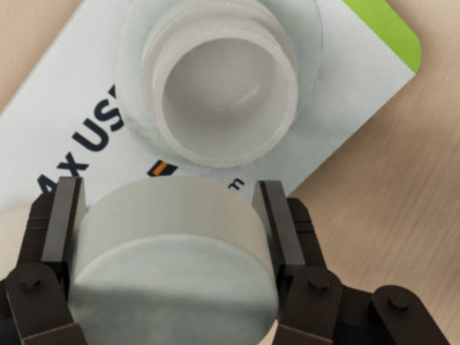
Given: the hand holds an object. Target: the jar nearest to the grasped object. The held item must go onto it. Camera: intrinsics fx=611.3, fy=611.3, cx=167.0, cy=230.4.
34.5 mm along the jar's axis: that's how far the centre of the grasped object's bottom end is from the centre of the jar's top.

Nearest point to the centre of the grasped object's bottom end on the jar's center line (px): (238, 148)
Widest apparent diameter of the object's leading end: 191 px
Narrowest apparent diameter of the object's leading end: 138 px
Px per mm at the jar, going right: 3.3
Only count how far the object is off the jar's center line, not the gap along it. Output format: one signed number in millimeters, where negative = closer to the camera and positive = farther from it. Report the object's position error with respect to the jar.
28.2
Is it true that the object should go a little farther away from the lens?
No
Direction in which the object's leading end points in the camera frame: [-0.02, -0.67, 0.74]
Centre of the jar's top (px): (225, 102)
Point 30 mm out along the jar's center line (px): (236, 141)
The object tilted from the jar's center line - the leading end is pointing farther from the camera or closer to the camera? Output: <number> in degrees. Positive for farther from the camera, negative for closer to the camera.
-10
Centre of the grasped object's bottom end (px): (171, 251)
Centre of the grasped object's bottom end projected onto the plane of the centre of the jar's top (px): (168, 193)
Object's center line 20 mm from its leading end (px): (173, 305)
